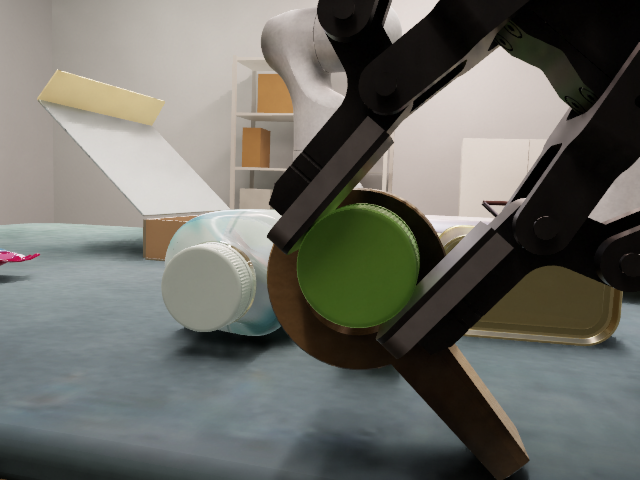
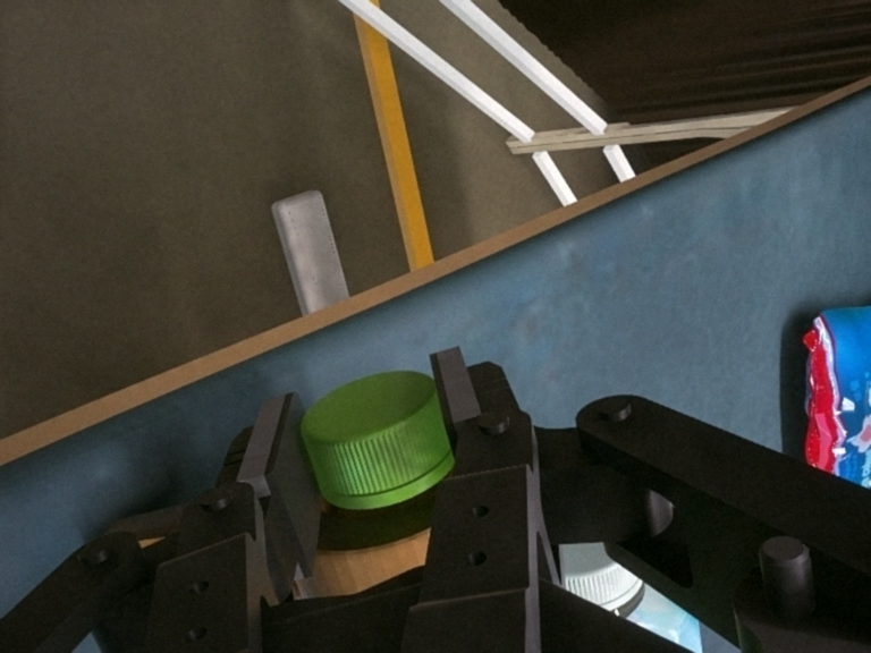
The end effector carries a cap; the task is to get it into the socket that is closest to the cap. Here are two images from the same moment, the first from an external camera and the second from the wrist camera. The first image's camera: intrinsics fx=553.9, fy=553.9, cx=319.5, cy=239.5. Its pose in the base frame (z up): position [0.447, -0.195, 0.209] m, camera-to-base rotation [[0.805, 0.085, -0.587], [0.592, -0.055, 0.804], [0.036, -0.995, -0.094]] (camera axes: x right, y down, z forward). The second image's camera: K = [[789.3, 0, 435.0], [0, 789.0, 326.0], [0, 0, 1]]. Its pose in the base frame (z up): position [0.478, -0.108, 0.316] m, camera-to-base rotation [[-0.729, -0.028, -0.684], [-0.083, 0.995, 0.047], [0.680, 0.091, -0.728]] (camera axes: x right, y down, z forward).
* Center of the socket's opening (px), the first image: (355, 280)
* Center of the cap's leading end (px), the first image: (362, 259)
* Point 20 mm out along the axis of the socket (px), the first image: (346, 293)
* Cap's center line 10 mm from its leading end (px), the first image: (358, 265)
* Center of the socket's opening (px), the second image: (384, 476)
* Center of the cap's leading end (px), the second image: (389, 466)
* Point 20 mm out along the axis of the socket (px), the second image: (358, 397)
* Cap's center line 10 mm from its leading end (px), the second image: (376, 425)
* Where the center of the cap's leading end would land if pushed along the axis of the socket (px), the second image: (396, 488)
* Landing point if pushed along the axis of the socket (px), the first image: (364, 257)
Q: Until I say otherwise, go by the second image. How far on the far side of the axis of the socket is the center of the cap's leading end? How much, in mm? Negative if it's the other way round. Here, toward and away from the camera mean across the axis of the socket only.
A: -7
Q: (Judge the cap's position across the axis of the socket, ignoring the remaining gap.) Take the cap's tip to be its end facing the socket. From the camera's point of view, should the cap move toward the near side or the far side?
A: Toward the far side.
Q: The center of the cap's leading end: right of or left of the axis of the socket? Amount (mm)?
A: 2 mm right
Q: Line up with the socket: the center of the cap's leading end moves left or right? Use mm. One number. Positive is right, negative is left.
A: -2
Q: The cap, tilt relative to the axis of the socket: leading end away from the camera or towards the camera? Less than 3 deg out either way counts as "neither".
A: neither
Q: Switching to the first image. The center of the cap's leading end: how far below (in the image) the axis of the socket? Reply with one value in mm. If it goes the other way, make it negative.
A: -7
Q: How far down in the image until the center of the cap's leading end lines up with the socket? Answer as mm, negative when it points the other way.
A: 7
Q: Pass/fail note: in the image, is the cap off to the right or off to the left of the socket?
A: Off to the right
